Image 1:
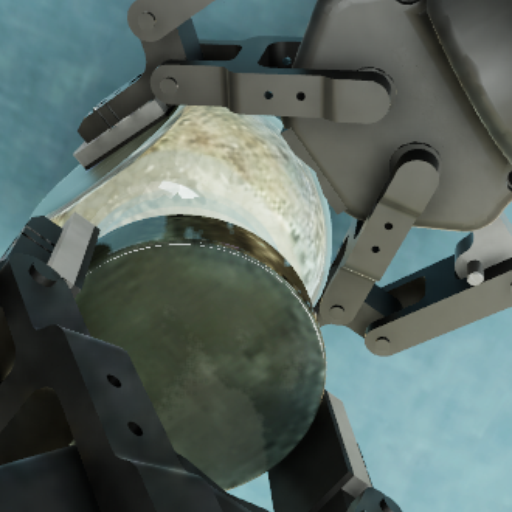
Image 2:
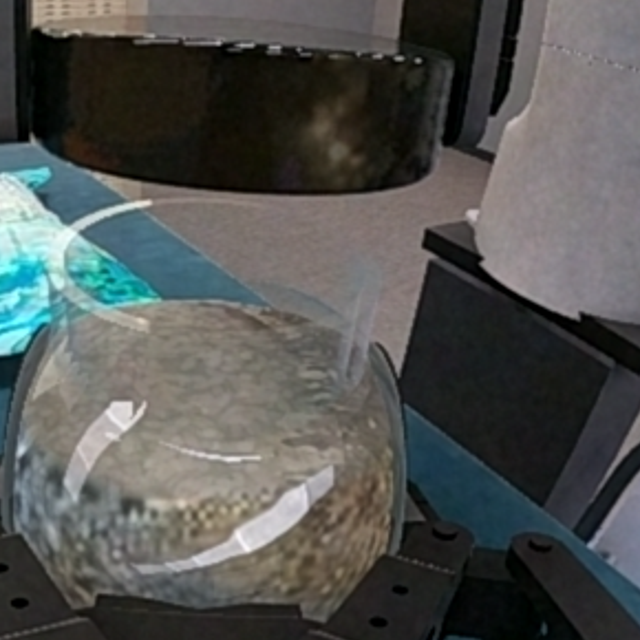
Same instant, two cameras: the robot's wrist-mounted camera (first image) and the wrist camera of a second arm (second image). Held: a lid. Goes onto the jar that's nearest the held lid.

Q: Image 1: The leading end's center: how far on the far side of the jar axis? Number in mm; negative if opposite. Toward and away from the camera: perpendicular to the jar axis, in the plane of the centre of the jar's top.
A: -2.9
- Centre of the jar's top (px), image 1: [180, 313]
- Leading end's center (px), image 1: [181, 342]
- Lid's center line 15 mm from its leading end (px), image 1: [181, 373]
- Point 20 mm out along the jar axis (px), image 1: [180, 348]
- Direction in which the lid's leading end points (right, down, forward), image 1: [-0.06, -0.37, 0.93]
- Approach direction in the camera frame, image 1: [-0.06, -0.37, 0.93]
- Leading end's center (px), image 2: [236, 131]
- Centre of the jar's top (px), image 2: [215, 252]
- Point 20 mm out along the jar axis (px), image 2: [223, 144]
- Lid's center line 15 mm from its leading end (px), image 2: [243, 41]
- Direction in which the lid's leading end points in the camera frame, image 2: [-0.06, 0.85, 0.52]
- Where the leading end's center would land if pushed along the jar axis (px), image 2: [226, 257]
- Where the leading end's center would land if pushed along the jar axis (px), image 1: [182, 304]
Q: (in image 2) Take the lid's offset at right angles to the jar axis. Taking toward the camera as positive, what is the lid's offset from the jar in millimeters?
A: 2.0 mm
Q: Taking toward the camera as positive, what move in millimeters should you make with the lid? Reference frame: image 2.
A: -2.0 mm
